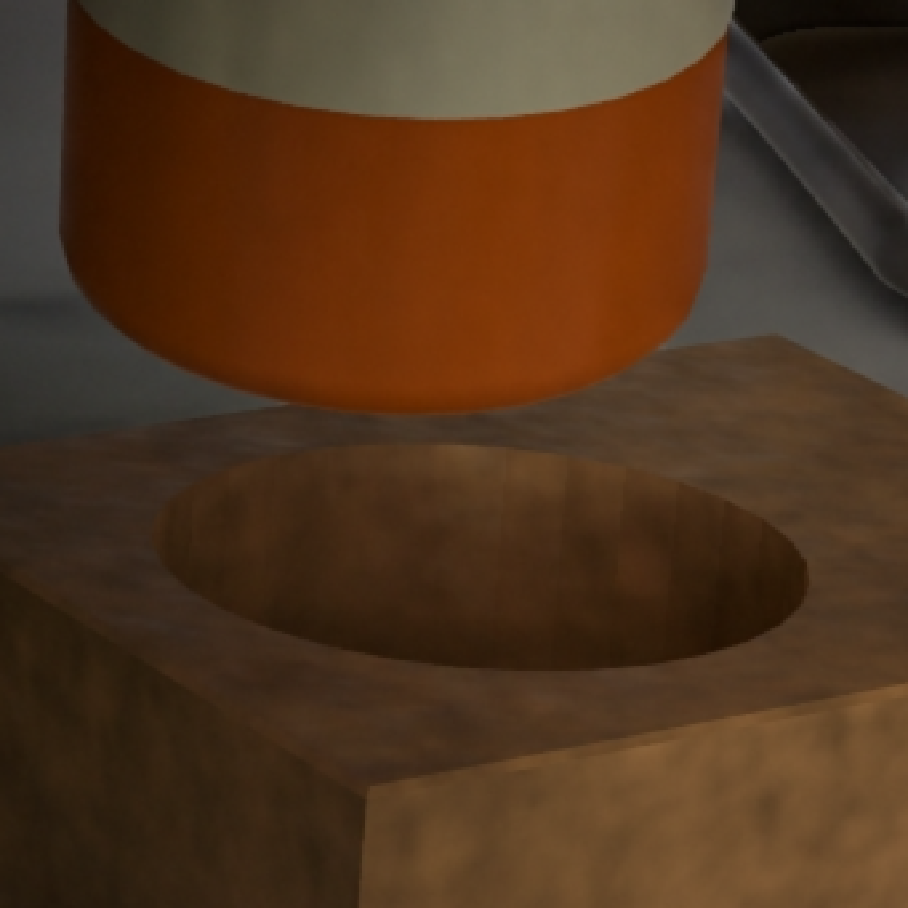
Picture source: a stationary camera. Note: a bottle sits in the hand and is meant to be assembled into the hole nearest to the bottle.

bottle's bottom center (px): (381, 284)
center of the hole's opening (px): (482, 552)
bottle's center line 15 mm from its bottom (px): (393, 101)
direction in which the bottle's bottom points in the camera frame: [-0.09, 0.88, 0.47]
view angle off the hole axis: 70°
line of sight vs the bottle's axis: 63°
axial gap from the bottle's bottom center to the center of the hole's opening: 21.2 mm
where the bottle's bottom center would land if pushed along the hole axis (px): (362, 551)
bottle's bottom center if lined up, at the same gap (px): (503, 286)
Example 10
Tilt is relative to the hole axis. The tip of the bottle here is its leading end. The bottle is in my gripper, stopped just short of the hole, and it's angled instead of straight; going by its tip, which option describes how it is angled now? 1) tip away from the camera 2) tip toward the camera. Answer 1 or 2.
1
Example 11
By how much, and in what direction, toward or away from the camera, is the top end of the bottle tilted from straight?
9° toward the camera
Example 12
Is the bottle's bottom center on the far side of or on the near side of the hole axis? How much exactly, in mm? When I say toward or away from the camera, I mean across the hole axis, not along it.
1.8 mm to the near side
